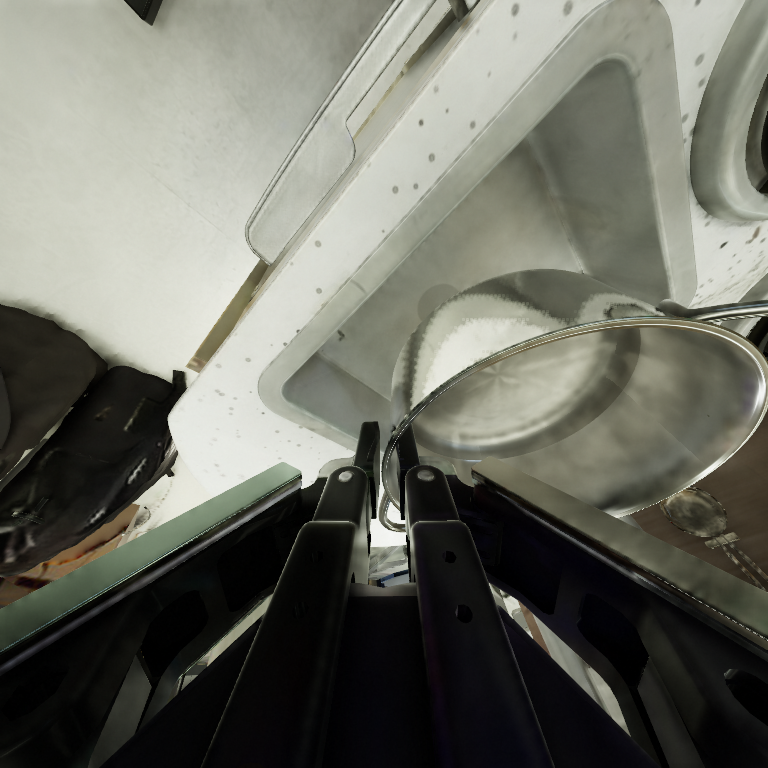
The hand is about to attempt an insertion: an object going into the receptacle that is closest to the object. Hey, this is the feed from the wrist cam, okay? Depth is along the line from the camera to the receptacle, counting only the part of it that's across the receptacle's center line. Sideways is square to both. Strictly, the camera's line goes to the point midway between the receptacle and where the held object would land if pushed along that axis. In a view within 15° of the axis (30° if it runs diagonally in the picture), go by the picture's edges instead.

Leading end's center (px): [497, 373]
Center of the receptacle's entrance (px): [475, 353]
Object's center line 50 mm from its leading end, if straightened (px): [551, 446]
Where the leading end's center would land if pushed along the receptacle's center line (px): [473, 342]
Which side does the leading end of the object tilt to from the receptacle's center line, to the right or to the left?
Right
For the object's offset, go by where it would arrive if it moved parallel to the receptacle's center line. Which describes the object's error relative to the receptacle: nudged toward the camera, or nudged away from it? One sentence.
It's nudged toward the camera.
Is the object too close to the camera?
Yes.
